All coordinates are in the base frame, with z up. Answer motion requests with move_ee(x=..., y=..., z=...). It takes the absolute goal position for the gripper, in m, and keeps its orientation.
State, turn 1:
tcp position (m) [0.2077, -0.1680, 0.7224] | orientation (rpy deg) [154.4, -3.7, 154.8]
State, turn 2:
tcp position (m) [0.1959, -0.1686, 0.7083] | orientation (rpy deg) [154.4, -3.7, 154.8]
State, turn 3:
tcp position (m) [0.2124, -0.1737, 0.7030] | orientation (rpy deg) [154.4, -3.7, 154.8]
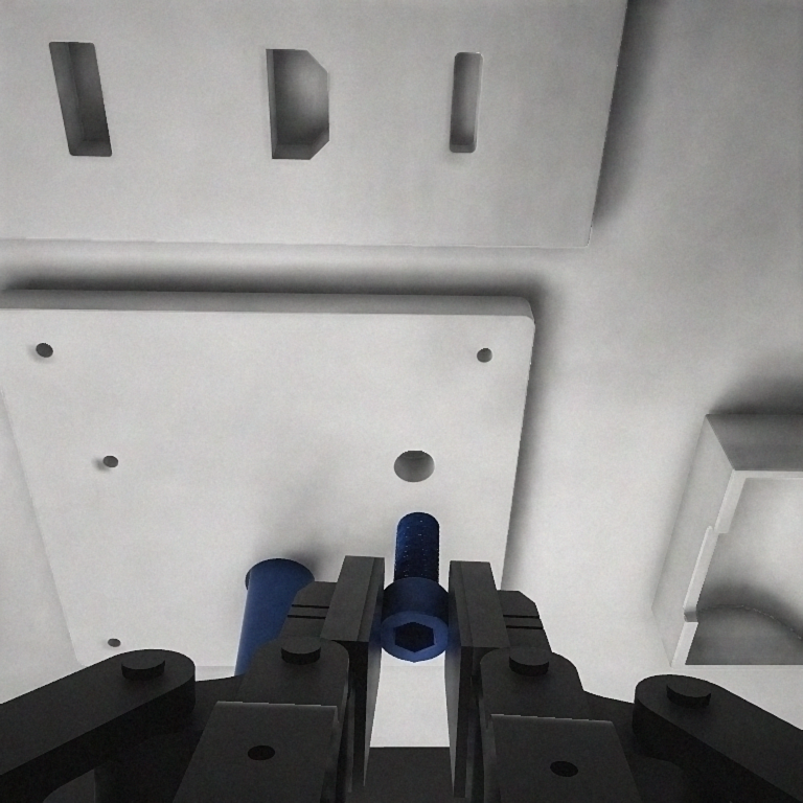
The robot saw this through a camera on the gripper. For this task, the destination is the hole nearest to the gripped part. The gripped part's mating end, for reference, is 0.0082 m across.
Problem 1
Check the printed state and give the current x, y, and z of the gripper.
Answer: [0.2124, -0.1737, 0.7030]
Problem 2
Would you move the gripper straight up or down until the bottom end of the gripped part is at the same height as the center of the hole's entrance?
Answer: move_ee(x=0.2124, y=-0.1737, z=0.6763)
